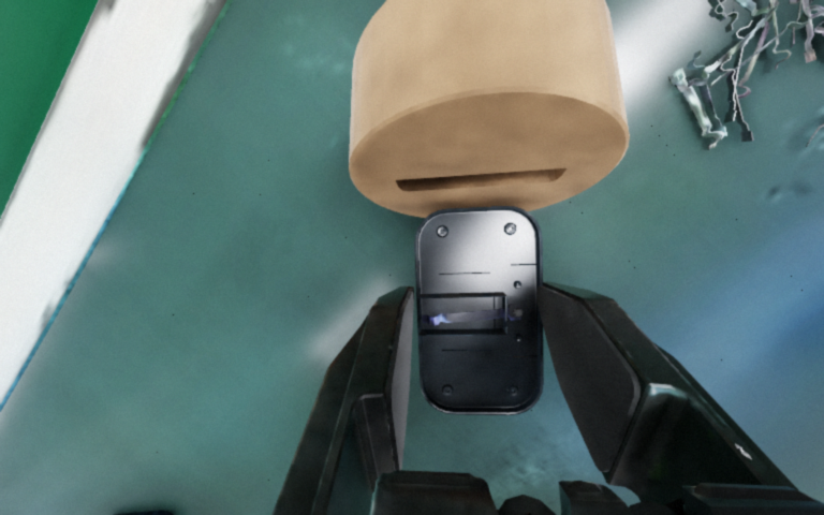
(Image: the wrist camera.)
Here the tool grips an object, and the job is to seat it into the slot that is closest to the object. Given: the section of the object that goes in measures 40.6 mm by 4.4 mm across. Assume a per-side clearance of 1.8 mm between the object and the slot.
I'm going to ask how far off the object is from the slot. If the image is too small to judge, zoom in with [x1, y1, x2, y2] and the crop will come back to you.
[260, 55, 720, 515]
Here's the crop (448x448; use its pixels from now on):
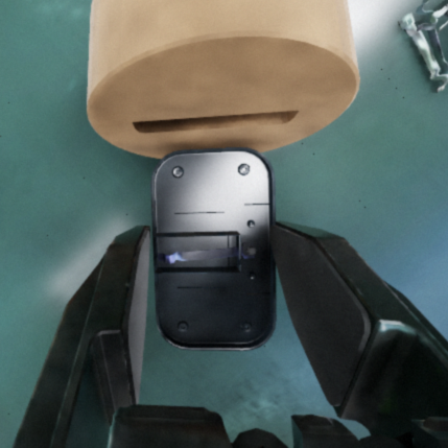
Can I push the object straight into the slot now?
Not yet. Swing the object's back end 16° to the near side, pivoting on its leading end. Roll it 3° counterclockwise, as seen from its back end. Move the object 16.1 mm to the near side. Then slide it straight in.
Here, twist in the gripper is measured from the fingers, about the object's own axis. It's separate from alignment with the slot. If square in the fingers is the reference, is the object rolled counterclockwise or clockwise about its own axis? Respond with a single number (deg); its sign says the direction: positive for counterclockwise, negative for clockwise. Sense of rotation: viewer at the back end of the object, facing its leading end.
0
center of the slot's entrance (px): (211, 122)
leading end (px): (210, 148)
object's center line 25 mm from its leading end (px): (212, 222)
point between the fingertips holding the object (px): (211, 229)
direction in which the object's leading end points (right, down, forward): [-0.04, -1.00, -0.08]
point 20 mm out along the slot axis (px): (214, 191)
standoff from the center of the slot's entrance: 1.8 mm
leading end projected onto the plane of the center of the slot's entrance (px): (209, 143)
